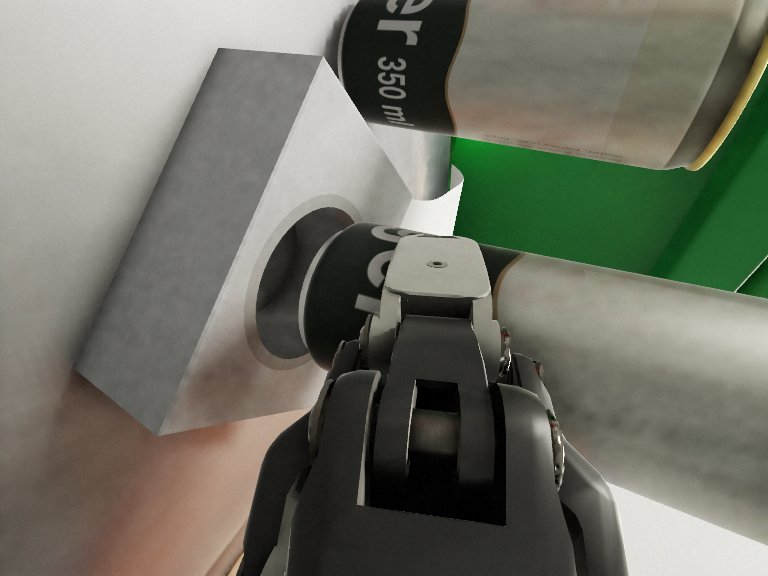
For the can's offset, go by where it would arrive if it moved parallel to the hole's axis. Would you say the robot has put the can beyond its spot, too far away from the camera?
Yes
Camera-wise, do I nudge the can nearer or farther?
nearer
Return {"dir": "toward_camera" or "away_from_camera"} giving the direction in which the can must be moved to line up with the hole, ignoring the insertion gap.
{"dir": "toward_camera"}
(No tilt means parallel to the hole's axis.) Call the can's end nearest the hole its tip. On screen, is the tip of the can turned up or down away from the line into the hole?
down
